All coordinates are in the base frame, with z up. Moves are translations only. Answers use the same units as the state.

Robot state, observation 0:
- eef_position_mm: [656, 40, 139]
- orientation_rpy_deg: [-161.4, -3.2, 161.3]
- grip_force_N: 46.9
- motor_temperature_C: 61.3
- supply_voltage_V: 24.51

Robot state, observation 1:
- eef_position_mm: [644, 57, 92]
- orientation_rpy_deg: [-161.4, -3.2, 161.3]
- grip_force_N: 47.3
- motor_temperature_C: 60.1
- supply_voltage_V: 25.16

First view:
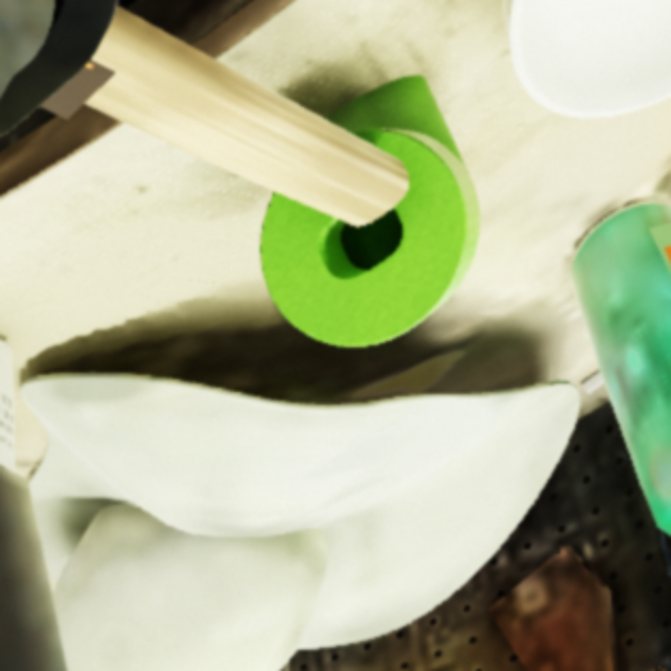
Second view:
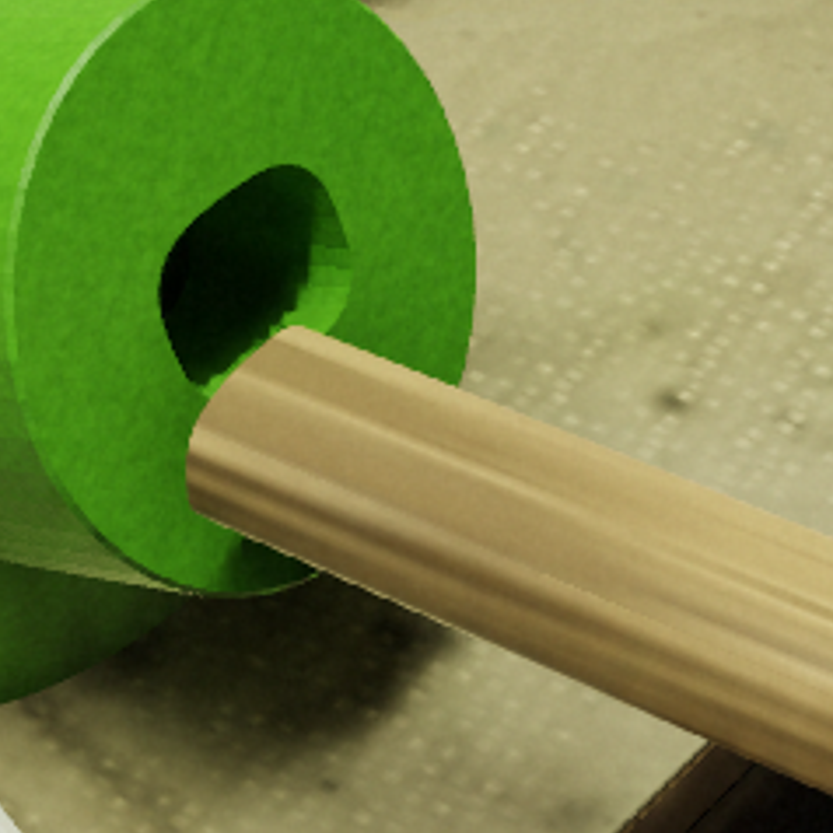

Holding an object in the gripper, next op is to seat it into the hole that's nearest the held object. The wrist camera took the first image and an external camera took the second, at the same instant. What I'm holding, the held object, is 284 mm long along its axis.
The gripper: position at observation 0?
[656, 40, 139]
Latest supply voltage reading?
25.16 V
